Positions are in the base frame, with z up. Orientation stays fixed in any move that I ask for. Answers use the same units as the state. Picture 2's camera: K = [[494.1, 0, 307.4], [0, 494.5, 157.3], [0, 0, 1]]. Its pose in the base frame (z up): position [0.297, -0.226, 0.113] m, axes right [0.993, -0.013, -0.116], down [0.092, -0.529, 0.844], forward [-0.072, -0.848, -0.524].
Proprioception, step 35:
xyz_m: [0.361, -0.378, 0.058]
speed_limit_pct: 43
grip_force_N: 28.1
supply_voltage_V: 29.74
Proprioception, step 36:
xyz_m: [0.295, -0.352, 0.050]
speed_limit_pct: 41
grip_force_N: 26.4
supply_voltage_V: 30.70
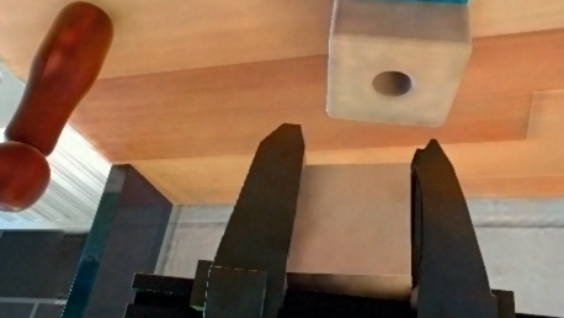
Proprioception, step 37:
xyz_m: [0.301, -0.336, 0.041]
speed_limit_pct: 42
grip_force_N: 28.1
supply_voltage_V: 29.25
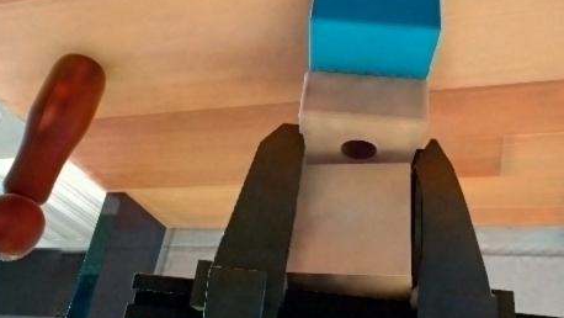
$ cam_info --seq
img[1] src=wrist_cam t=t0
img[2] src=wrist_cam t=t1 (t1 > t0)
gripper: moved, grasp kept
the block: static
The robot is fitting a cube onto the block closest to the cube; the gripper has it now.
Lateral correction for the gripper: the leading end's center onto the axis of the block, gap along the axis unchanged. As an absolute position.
[0.301, -0.324, 0.041]

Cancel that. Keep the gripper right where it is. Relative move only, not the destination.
[0.000, 0.000, 0.000]
